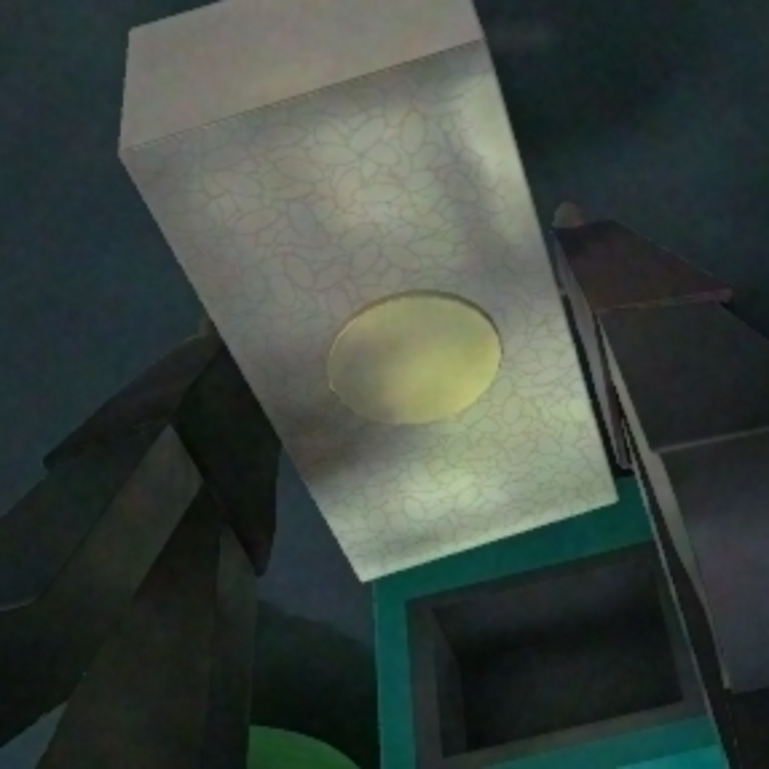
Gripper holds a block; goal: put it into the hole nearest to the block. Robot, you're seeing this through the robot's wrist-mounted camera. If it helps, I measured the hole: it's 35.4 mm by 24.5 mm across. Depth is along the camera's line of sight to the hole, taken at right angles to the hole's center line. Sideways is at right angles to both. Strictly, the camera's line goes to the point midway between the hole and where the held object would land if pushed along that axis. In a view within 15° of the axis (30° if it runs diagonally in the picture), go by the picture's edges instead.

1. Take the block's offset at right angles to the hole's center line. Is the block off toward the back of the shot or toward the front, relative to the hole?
Toward the back

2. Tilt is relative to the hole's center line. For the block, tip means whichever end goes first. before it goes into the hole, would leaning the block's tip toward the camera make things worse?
yes

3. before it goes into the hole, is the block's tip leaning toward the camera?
yes

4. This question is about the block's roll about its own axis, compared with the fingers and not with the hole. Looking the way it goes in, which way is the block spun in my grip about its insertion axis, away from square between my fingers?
Counterclockwise

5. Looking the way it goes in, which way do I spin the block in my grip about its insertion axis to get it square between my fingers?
Clockwise

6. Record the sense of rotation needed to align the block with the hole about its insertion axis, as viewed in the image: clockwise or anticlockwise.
clockwise

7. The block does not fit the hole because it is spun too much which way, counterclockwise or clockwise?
counterclockwise
